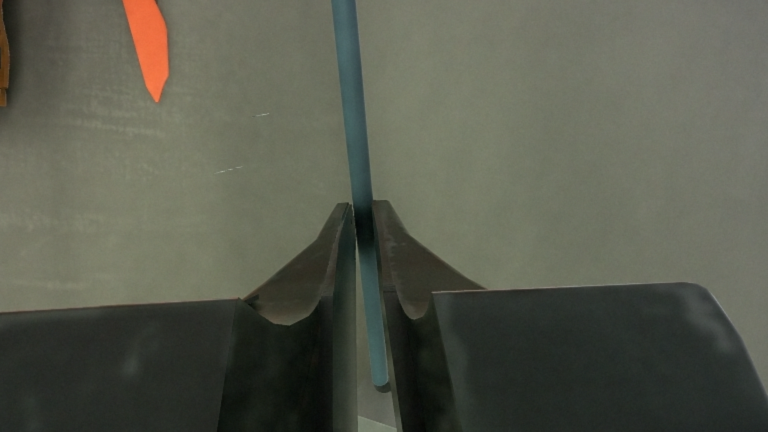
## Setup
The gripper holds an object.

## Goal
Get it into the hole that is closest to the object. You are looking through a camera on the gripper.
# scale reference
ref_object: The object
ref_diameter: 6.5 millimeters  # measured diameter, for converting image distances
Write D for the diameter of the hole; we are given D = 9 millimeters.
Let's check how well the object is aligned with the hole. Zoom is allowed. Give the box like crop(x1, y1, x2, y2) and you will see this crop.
crop(310, 310, 430, 430)
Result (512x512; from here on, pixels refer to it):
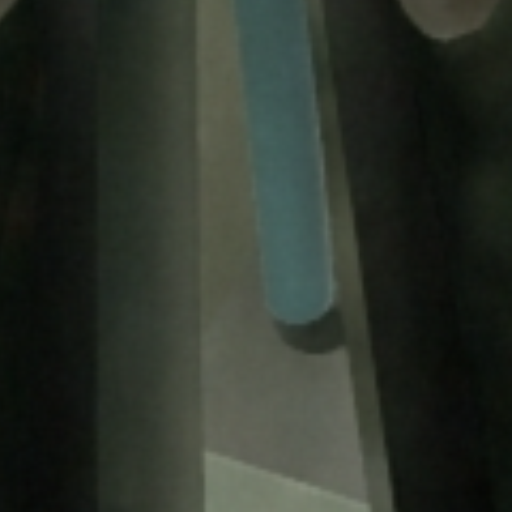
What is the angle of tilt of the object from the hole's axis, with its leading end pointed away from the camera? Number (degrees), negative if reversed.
4
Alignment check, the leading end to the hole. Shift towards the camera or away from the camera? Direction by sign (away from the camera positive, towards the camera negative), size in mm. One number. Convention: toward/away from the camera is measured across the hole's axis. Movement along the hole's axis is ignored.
2.4
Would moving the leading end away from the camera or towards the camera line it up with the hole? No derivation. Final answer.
Away
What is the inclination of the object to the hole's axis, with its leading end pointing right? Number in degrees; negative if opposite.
0
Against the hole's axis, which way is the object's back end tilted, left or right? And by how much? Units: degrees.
0°
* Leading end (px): [299, 298]
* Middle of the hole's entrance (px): [317, 314]
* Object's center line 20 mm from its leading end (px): [287, 177]
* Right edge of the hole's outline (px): [362, 310]
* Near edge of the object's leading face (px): [301, 329]
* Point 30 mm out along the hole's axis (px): [302, 113]
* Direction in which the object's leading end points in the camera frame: [0.05, 0.77, 0.64]
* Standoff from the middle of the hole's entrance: 6.1 mm
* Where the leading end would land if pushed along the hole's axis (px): [302, 336]
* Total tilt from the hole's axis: 4°
